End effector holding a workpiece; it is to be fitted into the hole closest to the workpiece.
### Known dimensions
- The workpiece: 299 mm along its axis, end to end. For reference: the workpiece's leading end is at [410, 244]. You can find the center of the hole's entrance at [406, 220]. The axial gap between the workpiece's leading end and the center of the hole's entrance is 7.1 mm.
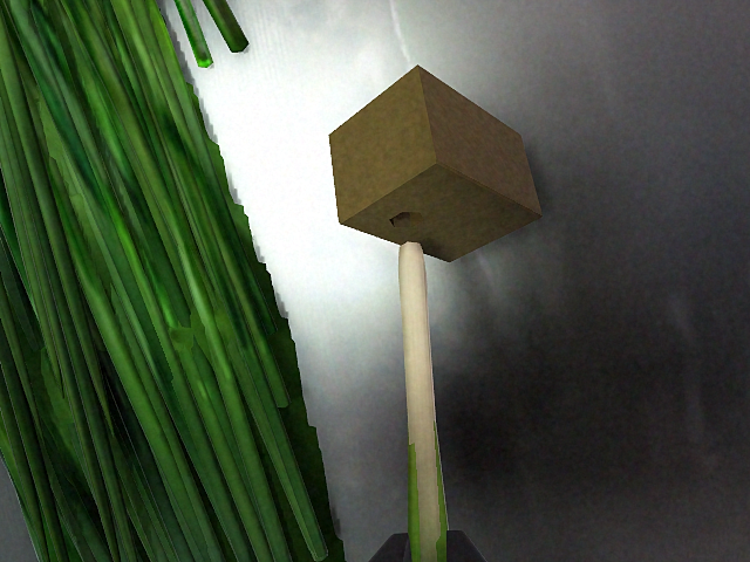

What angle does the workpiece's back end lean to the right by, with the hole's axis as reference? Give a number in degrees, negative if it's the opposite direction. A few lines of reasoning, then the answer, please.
Leading end at [410, 244]
50 mm back along its center line: [423, 441]
If it were straight, that would be at [444, 449]
The difference has a component of 19.0 px to the left
At about 4.78 px/mm, that's 19.0 / 4.78 = 4.0 mm
Its back end leans asin(4.0 / 50) = 5° that way, so its leading end points to the right
Answer: -5
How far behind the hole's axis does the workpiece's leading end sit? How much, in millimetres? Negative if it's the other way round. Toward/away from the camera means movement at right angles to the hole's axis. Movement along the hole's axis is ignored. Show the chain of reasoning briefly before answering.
Leading end at [410, 244], hole at [406, 220]
Gap along the axis ≈ 7.1 mm
Pushed straight in, it lands at [406, 219]
Its miss has a component of 0.4 px toward the viewer
Scale that way ≈ 1.88 px/mm
Offset = 0.4 / 1.88 = 0.2 mm
Answer: -0.2
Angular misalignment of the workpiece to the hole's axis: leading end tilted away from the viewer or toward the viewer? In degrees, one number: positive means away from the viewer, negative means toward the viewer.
11
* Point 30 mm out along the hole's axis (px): [425, 331]
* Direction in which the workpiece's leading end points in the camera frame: [-0.02, -0.83, 0.55]
